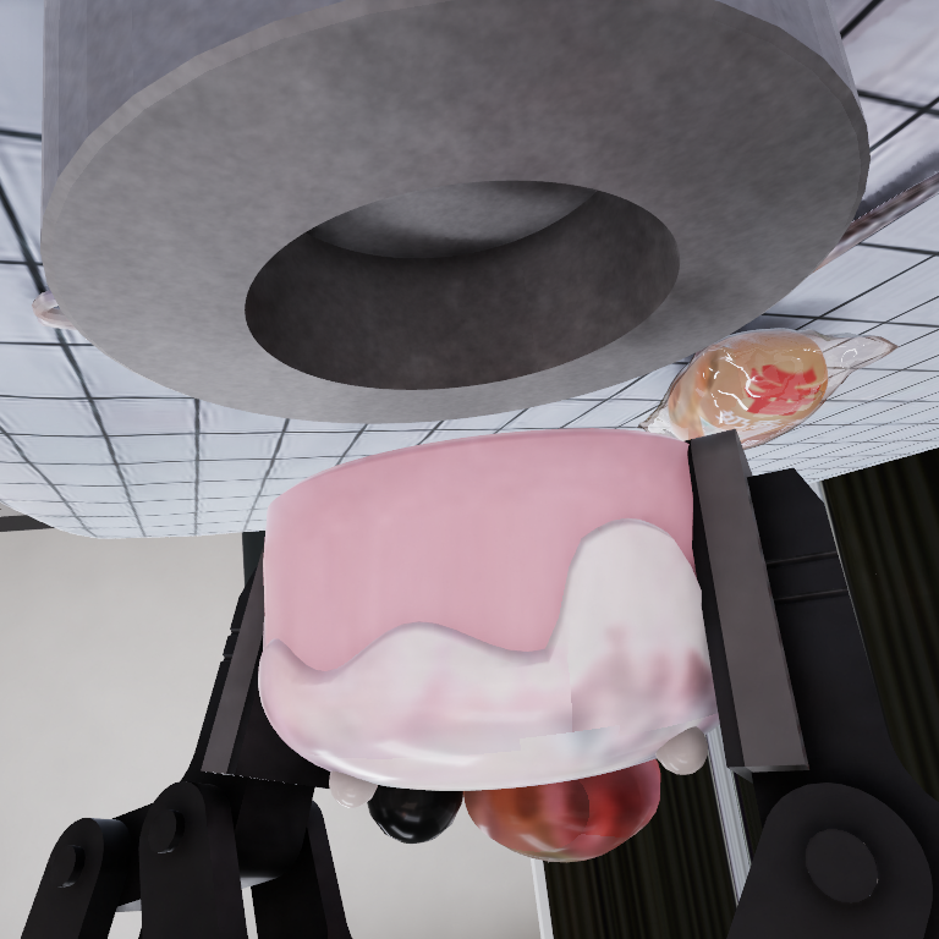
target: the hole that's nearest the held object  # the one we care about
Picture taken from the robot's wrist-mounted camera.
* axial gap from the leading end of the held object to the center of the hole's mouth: 29.3 mm
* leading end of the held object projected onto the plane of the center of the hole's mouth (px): [464, 306]
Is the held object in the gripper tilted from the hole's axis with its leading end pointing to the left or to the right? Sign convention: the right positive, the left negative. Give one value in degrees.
1
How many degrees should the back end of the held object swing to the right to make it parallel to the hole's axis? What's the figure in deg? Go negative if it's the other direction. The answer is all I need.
1
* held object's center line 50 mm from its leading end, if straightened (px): [537, 848]
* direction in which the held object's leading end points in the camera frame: [-0.11, -0.97, 0.22]
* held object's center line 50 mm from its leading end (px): [531, 849]
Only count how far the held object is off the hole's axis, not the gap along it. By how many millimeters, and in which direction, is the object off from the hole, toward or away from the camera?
3.4 mm toward the camera
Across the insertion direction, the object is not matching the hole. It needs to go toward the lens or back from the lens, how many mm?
Back from the lens, 3.4 mm.
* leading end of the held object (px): [488, 485]
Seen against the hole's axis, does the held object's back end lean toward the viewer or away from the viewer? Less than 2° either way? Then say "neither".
neither
